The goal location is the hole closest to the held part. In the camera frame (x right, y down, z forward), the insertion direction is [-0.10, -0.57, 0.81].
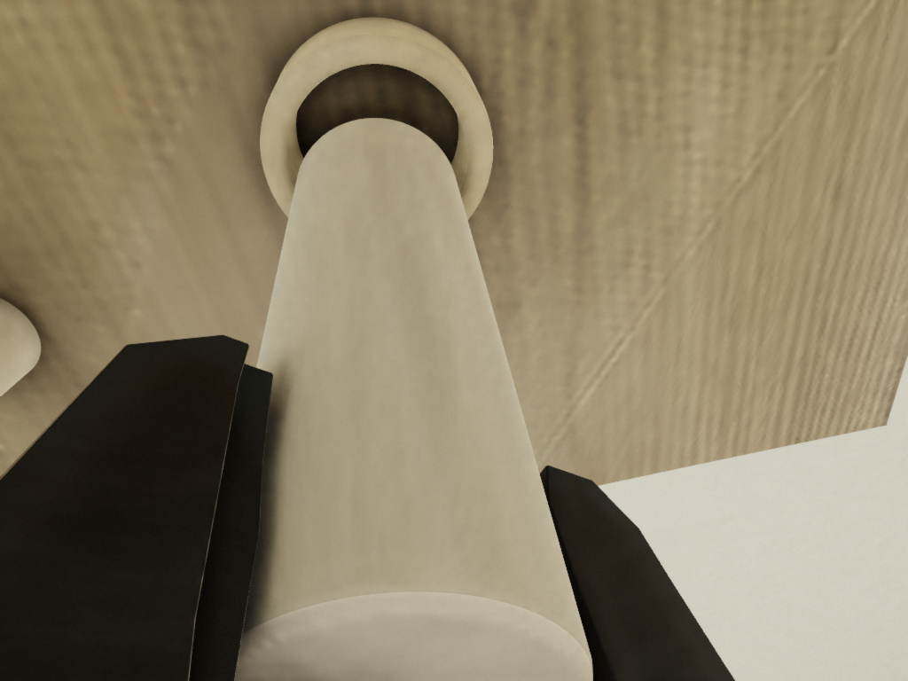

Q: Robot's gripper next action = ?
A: Shift the held part 6.9 mm closer to the camera. Then guide it straight in.
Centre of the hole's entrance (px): (379, 160)
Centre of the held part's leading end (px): (378, 198)
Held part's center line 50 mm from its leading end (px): (376, 366)
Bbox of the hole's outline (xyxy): [285, 63, 467, 242]
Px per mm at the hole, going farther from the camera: 5.5
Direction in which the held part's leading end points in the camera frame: [-0.09, -0.59, 0.81]
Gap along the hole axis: 0.6 mm
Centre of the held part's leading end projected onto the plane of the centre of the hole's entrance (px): (378, 196)
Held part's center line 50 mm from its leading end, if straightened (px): (380, 361)
